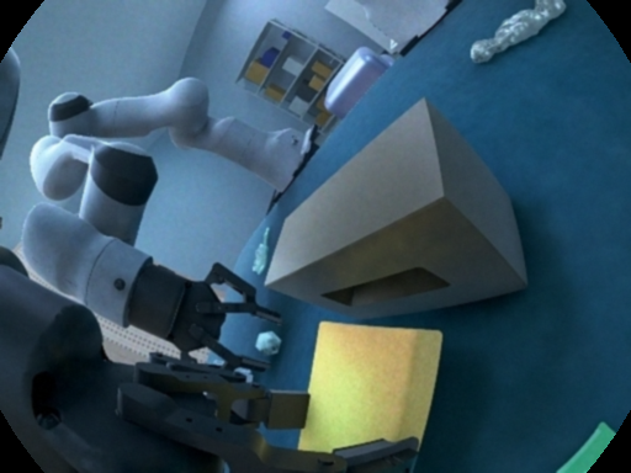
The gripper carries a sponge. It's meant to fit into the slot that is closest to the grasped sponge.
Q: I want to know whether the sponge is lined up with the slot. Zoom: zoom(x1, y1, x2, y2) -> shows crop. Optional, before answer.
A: zoom(180, 163, 490, 473)
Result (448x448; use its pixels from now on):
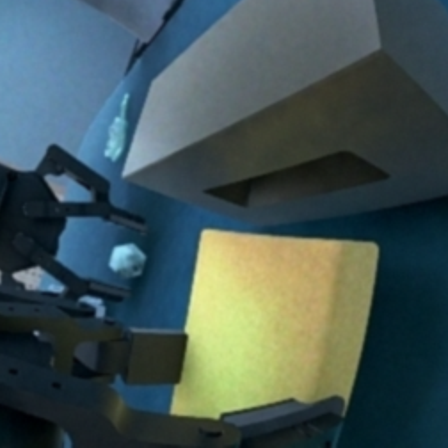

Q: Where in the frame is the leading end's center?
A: x=277, y=236

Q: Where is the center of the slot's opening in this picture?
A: x=283, y=187

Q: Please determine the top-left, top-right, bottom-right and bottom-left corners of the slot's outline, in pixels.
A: x=199, y=191, x=346, y=149, x=393, y=177, x=246, y=208

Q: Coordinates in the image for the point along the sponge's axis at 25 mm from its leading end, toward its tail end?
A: x=266, y=310

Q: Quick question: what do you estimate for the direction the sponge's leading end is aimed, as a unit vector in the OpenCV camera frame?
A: [0.15, -0.93, 0.34]

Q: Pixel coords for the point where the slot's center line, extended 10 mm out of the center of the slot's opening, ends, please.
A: x=280, y=215

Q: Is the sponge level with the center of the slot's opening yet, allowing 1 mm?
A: No

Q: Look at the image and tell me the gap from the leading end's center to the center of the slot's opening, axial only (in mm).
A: 17.4

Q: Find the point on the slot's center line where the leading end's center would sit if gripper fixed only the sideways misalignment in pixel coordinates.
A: x=277, y=236

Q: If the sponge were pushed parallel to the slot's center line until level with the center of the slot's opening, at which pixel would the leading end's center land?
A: x=284, y=187

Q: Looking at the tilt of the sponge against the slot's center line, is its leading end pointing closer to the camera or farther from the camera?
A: Closer

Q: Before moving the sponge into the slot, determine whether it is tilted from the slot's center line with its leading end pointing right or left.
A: Left

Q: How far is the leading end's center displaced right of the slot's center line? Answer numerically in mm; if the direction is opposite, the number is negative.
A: 0.2

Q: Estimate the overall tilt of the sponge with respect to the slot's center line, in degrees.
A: 10.2
